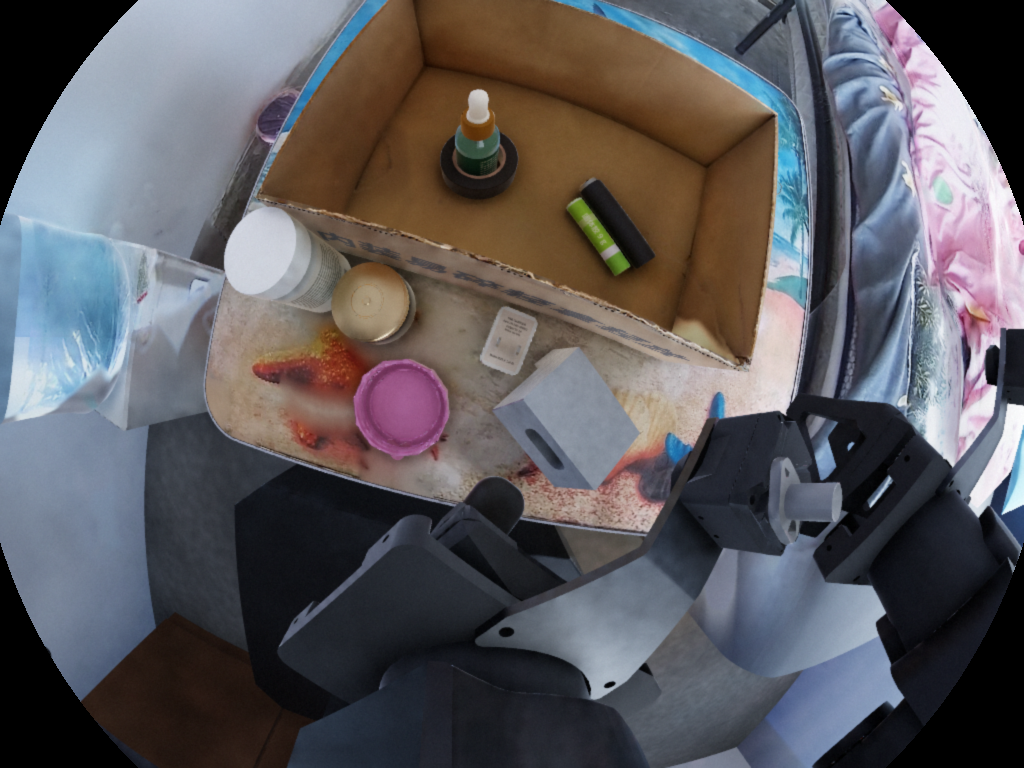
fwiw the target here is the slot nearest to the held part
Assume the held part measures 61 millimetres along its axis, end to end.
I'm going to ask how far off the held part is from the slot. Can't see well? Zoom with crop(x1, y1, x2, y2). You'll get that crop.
crop(460, 430, 600, 570)
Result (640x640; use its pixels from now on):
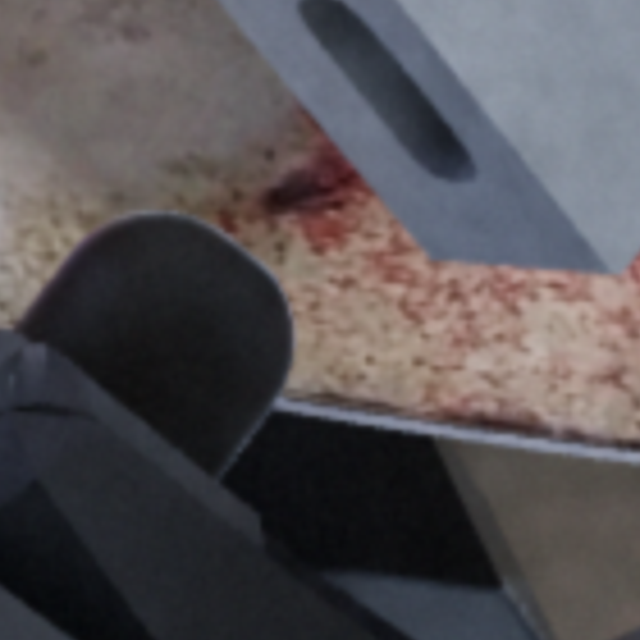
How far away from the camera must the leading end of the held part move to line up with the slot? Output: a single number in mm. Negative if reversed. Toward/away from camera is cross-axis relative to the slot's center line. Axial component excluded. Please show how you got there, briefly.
Leading end at (235, 245), slot at (388, 90)
Gap along the axis ≈ 29.6 mm
Pushed straight in, it lands at (403, 73)
Its miss has a component of 22.8 px closer to the camera
Scale that way ≈ 3.27 px/mm
Offset = 22.8 / 3.27 = 7.0 mm
So: 7.0
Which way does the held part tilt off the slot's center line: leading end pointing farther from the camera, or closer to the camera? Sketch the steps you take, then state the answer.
If it were straight, the held part would be seen about 74° from end-on
It's seen about 81° from end-on
Its rear end leans 81 - 74 = 7° farther from the camera, so its leading end points closer to the camera
So: Closer
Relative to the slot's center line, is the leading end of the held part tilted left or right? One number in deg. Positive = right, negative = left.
-8
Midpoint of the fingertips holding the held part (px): (71, 453)
